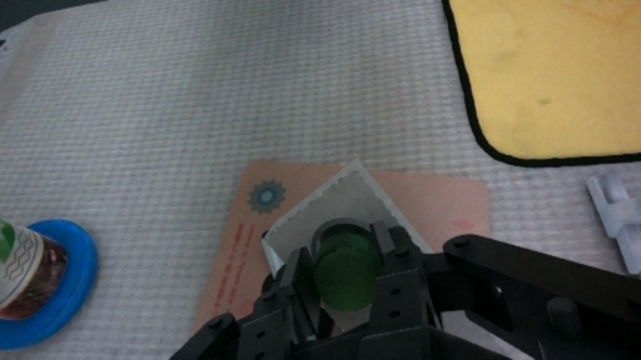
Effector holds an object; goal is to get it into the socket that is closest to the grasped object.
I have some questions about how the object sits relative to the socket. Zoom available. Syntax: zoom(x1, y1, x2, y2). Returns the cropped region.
zoom(280, 160, 420, 300)
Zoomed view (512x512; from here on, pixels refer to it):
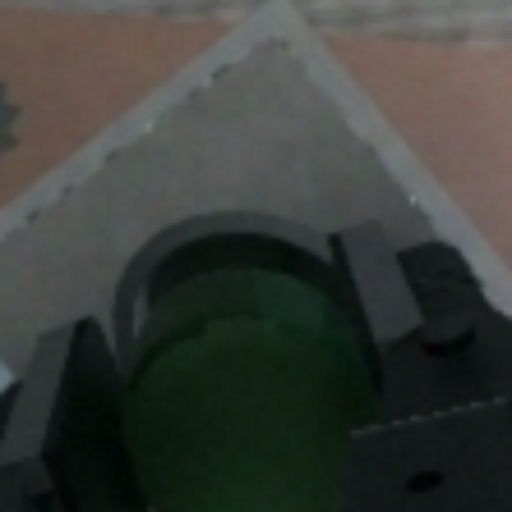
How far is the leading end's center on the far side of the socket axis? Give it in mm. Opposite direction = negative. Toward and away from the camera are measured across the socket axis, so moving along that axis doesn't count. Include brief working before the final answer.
Leading end at [245, 376], socket at [247, 339]
Gap along the axis ≈ 7.2 mm
Pushed straight in, it lands at [248, 351]
Its miss has a component of 11.9 px away from the camera
Scale that way ≈ 6.92 px/mm
Offset = 11.9 / 6.92 = 1.7 mm
Final answer: 1.7
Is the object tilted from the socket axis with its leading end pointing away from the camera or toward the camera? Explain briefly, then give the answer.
If it were straight, the object would be seen about 27° from end-on
It's seen about 23° from end-on
Its rear end leans 27 - 23 = 4° toward the camera, so its leading end points away from the camera
Final answer: Away
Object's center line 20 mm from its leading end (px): [249, 448]
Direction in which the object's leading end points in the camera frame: [0.05, -0.18, 0.98]
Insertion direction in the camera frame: [0.13, -0.23, 0.96]
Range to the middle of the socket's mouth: 18.0 cm
